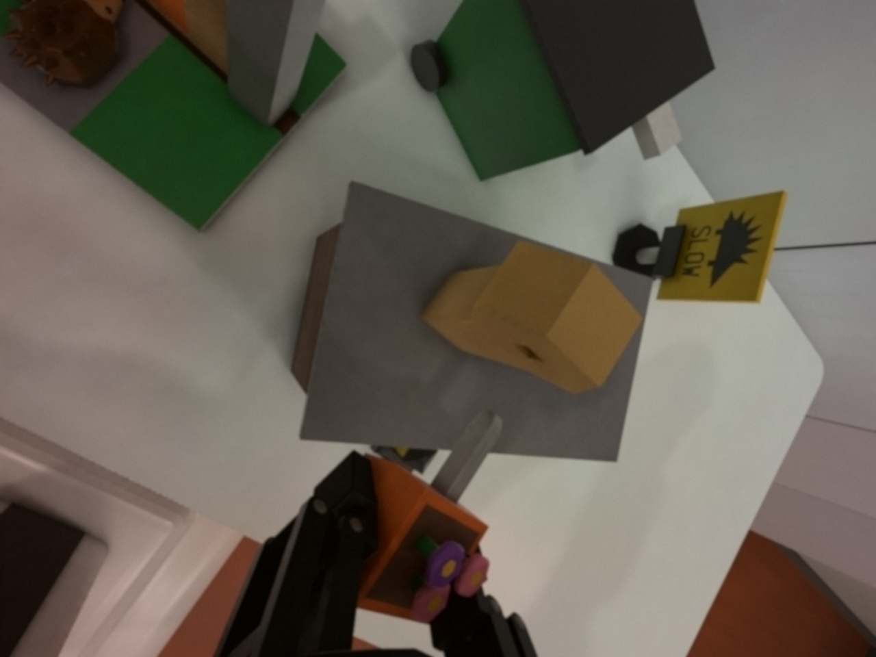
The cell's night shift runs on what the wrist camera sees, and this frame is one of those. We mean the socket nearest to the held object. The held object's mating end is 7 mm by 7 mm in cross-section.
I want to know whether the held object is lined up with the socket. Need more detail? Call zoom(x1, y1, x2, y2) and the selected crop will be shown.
zoom(380, 310, 620, 550)
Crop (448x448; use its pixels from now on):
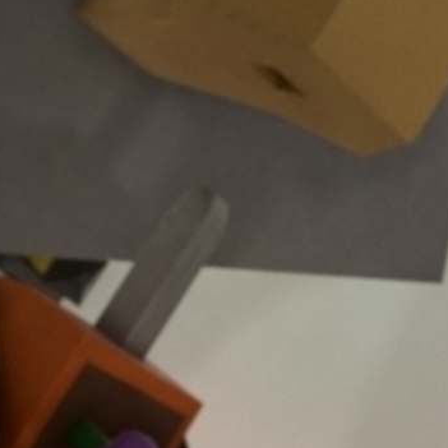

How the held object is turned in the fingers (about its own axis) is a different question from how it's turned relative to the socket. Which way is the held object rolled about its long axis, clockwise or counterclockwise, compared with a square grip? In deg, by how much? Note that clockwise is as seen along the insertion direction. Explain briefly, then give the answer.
Across its leading end, its midline runs from (202, 188) to (226, 200)
Square in the fingers, that would run from (205, 190) to (222, 198)
So it's rolled about 20° clockwise
So: Clockwise, 20 deg

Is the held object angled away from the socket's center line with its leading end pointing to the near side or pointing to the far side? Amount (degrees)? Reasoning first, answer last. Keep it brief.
Leading end at (214, 194)
30 mm back along its center line: (110, 355)
If it were straight, that would be at (109, 354)
The difference has a component of 0.7 px to the near side
At about 0.73 px/mm, that's 0.7 / 0.73 = 1.0 mm
Its back end leans asin(1.0 / 30) = 2° that way, so its leading end points to the far side
So: Far side, 2 deg

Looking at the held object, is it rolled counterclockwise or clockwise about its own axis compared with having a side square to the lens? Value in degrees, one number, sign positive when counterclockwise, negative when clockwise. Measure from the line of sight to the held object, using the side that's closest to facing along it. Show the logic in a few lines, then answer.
Across its leading end, its midline runs from (202, 188) to (226, 200)
Square to the camera, that would run from (200, 185) to (227, 203)
So it's rolled about 36° counterclockwise
So: 36

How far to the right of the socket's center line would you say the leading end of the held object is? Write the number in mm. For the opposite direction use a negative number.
1.9

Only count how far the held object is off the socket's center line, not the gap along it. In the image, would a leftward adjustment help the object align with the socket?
Yes

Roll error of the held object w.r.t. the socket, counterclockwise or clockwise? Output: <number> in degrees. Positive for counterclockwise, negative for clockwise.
-19
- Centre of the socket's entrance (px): (275, 78)
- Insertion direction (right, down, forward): [0.57, -0.80, 0.19]
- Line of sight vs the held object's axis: 82 deg
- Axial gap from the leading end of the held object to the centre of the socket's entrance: 22.0 mm
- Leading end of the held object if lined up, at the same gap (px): (204, 187)
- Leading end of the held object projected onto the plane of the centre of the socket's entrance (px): (285, 85)
